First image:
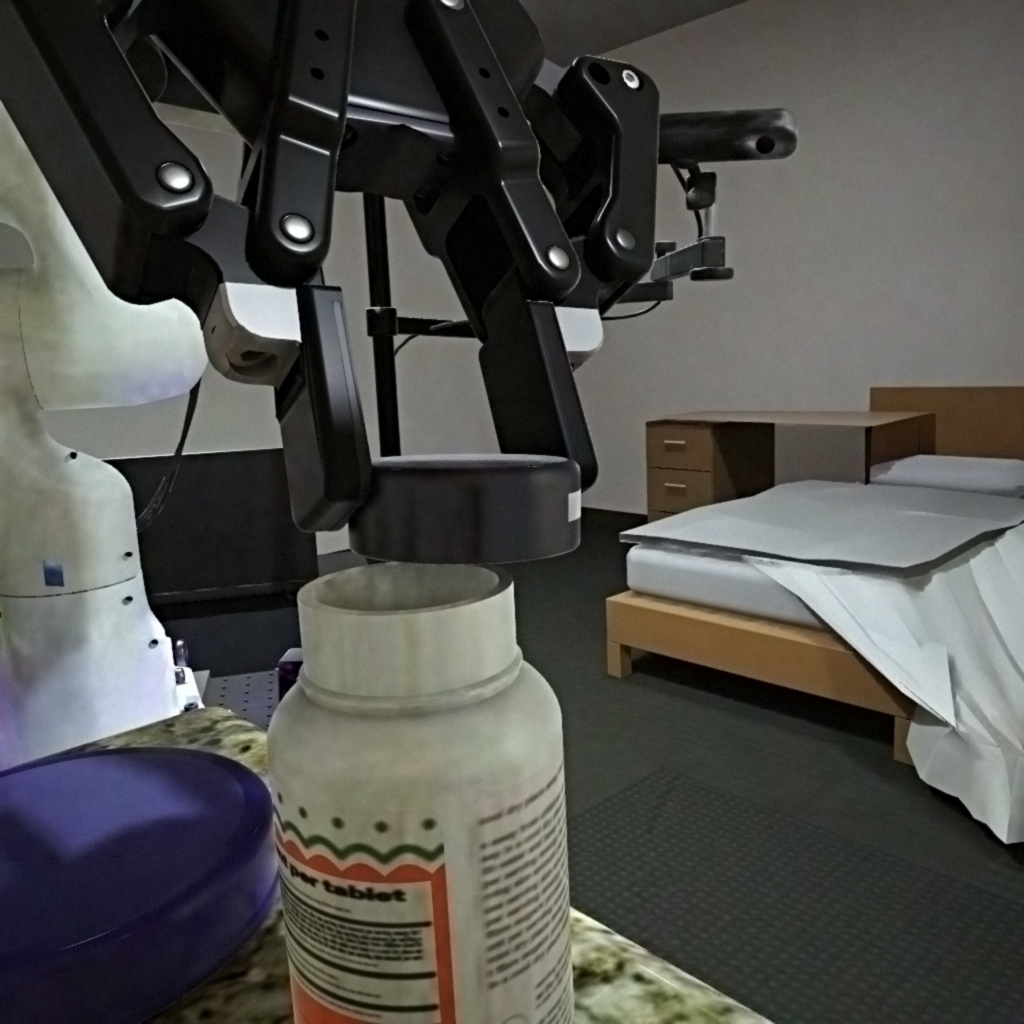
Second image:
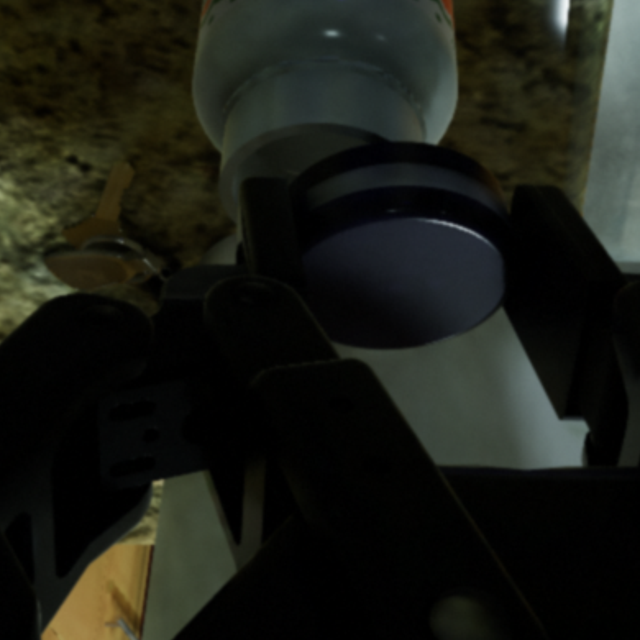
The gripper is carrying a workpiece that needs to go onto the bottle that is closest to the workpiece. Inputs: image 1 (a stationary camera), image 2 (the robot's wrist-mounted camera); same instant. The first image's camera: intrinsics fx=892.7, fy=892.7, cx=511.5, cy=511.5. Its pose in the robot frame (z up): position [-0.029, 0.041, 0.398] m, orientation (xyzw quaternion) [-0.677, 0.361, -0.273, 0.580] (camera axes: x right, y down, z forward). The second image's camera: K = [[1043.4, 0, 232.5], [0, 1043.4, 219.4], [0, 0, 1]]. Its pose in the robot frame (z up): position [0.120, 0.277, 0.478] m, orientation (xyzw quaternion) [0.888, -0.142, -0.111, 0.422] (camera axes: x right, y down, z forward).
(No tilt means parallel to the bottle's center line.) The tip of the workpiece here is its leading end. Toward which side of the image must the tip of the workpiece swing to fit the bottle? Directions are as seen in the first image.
Right

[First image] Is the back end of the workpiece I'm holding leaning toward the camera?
No.

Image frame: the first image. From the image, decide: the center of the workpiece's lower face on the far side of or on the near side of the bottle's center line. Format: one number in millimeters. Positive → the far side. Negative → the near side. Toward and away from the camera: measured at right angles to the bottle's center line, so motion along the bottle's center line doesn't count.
5.5

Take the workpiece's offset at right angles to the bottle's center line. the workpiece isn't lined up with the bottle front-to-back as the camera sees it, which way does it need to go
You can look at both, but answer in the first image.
forward, toward the camera
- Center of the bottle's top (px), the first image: (406, 584)
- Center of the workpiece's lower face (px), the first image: (465, 544)
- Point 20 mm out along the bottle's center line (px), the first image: (397, 465)
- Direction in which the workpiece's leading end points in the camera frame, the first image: [0.01, 0.99, 0.12]
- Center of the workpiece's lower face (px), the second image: (387, 219)
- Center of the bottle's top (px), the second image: (320, 193)
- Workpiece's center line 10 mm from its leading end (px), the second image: (392, 266)
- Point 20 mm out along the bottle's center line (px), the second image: (317, 287)
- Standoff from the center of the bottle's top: 4.9 mm
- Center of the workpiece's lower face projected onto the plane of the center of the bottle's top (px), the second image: (387, 198)
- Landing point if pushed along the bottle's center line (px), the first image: (467, 572)
